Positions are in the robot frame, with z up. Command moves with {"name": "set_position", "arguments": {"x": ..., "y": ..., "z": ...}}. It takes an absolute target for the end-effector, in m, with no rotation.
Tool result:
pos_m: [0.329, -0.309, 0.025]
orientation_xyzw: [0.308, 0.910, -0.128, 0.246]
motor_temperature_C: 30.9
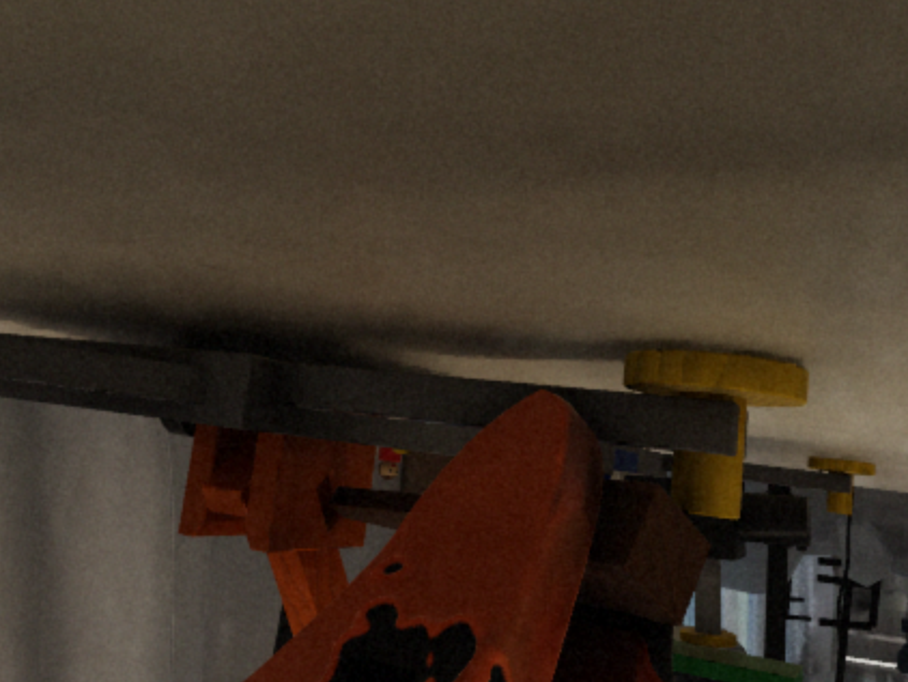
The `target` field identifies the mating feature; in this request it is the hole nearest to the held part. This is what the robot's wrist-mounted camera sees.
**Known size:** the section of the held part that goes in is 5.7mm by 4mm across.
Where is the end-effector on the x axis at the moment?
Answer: 0.329 m
